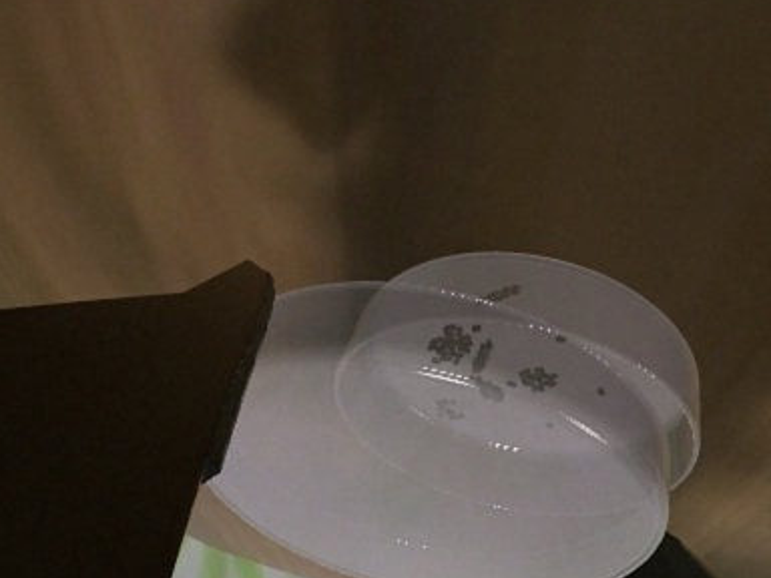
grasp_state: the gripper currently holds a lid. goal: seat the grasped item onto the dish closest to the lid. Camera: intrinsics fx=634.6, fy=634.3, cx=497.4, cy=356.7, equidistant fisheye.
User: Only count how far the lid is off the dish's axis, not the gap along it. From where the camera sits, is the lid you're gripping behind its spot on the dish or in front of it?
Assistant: In front
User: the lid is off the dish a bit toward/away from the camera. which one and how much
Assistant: toward, 21.1 mm
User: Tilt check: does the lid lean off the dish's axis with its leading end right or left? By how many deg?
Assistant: 3° left
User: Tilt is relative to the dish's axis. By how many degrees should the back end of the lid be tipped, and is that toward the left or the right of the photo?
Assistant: 3°, toward the left.
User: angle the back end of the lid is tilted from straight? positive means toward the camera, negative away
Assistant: +5°
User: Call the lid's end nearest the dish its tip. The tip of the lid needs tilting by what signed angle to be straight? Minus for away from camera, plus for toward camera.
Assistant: +5°
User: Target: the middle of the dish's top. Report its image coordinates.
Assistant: (511,439)
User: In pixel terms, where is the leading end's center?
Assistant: (428,456)
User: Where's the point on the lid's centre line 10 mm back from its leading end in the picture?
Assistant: (417,501)
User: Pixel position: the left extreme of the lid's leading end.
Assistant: (211,404)
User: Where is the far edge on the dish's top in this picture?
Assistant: (487,506)
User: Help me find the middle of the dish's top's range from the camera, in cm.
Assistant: 15.1 cm
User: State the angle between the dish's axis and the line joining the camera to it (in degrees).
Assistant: 62
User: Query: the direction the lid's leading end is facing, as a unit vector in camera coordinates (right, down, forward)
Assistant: [0.14, -0.75, 0.65]
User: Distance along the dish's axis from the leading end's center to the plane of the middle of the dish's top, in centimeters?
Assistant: 1.95 cm
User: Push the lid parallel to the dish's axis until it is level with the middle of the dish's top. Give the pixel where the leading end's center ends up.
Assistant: (451,375)
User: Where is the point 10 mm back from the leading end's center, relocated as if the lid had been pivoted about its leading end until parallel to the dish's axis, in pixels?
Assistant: (414,503)
